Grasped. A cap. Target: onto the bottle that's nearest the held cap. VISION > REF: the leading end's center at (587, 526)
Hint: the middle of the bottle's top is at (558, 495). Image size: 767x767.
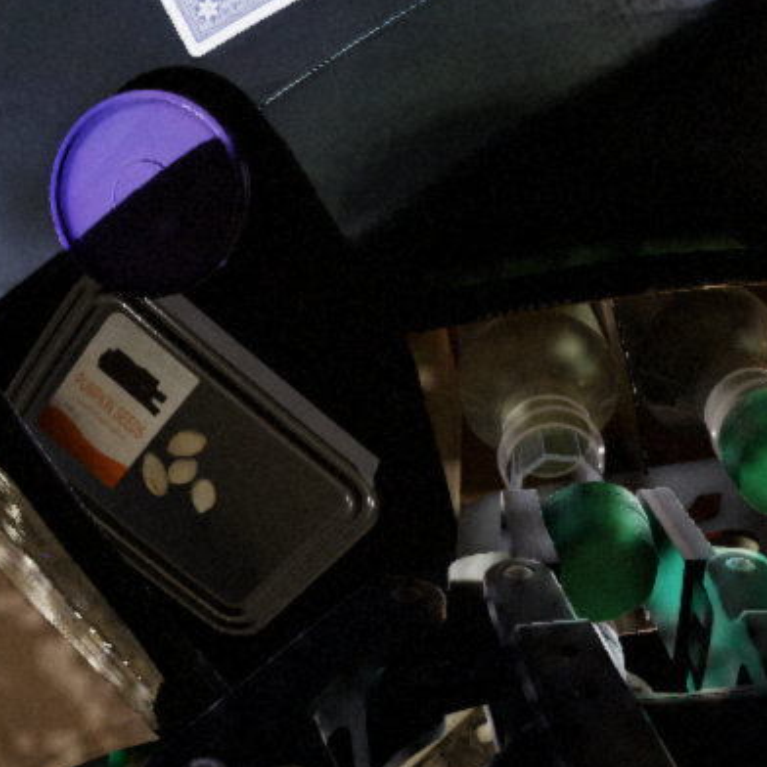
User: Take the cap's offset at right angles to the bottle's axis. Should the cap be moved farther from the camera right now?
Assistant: No
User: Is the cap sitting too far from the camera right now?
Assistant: Yes
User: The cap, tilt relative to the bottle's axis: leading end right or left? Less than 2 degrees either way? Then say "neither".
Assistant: neither
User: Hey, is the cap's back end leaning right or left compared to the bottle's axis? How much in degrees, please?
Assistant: Right, 1 degree
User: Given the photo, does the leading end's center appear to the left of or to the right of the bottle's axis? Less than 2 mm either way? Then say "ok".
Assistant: Right
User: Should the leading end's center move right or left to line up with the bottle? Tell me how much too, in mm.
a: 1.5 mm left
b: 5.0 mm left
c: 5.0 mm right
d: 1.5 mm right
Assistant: b
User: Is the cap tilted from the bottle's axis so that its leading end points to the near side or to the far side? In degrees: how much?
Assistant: Near side, 9 degrees
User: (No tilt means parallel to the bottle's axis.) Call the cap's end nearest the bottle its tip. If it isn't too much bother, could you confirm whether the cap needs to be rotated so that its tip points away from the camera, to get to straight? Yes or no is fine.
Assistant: Yes
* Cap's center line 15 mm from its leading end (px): (598, 574)
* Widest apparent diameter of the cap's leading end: 115 px
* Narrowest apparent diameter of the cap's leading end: 86 px
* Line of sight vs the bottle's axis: 30 degrees
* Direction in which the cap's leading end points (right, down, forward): [-0.01, -0.56, 0.83]
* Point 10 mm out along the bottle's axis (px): (562, 518)
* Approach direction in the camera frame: [0.04, -0.43, 0.90]
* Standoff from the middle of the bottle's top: 4.7 mm
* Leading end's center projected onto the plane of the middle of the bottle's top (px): (585, 515)
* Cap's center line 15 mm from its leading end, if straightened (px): (596, 565)
